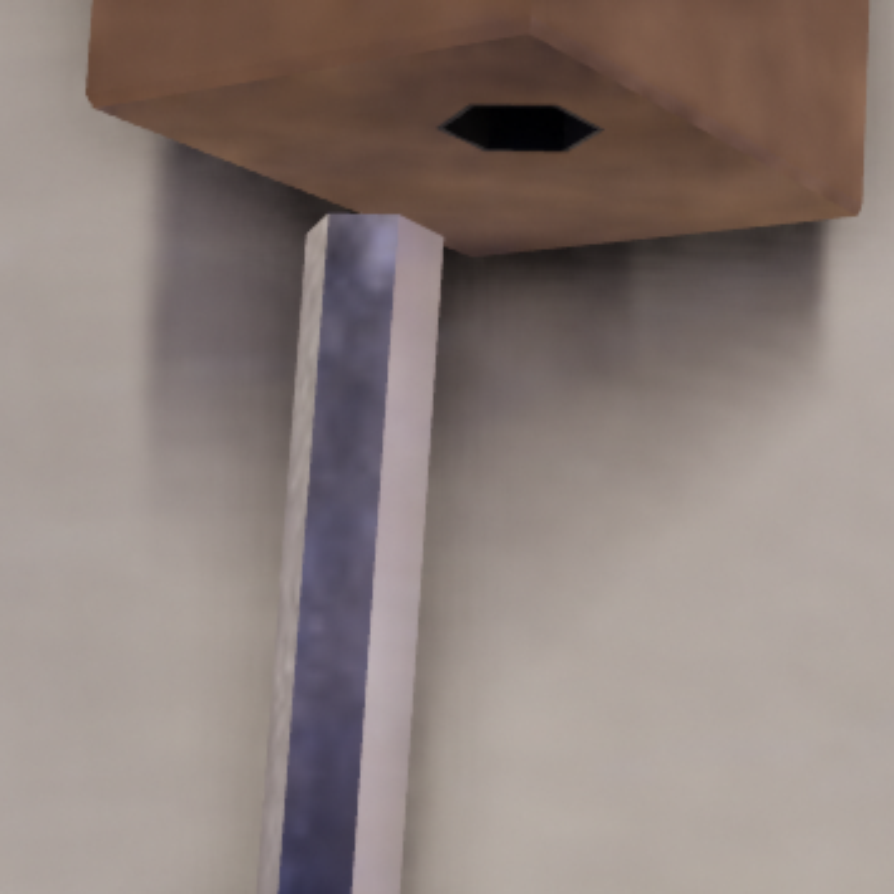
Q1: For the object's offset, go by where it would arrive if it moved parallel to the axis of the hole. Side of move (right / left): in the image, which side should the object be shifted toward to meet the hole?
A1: Right

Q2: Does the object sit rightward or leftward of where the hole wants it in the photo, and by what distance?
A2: Leftward, 5.6 mm

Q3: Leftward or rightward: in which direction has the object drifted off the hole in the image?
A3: Leftward

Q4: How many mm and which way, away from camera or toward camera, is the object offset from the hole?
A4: 3.7 mm toward the camera.

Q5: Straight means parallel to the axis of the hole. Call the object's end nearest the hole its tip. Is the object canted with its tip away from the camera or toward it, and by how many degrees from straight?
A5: Tip away from the camera, 3°
